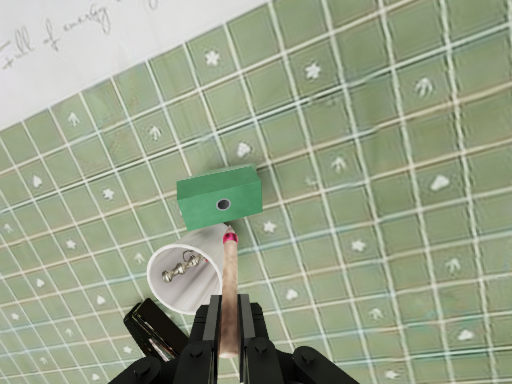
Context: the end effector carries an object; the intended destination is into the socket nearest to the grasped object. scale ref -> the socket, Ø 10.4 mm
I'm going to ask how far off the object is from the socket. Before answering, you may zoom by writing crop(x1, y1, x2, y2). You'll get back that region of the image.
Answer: crop(180, 180, 280, 280)
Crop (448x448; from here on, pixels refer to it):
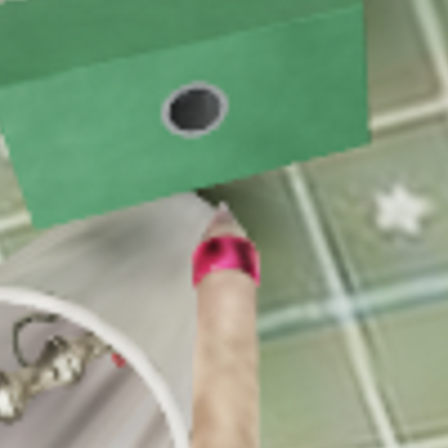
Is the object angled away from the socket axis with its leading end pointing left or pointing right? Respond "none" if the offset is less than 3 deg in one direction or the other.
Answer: right
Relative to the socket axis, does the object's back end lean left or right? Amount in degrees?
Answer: 14 deg left
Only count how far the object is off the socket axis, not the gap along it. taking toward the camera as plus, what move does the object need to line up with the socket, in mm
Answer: +15 mm
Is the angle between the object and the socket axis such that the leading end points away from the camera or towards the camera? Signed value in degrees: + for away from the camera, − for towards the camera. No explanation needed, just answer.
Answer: -6
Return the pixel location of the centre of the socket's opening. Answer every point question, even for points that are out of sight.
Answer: (195, 110)
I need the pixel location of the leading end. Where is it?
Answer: (222, 204)
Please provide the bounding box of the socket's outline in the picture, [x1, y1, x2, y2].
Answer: [168, 88, 221, 131]
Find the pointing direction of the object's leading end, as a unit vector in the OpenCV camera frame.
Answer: [-0.09, -0.66, 0.74]
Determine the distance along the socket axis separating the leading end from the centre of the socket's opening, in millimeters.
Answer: 11
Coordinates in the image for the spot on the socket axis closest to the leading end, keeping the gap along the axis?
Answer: (206, 146)
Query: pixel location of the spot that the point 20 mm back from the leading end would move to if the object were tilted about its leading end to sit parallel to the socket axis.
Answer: (246, 278)
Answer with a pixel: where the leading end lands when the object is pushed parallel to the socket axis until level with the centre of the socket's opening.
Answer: (210, 167)
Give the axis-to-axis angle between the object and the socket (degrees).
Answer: 15
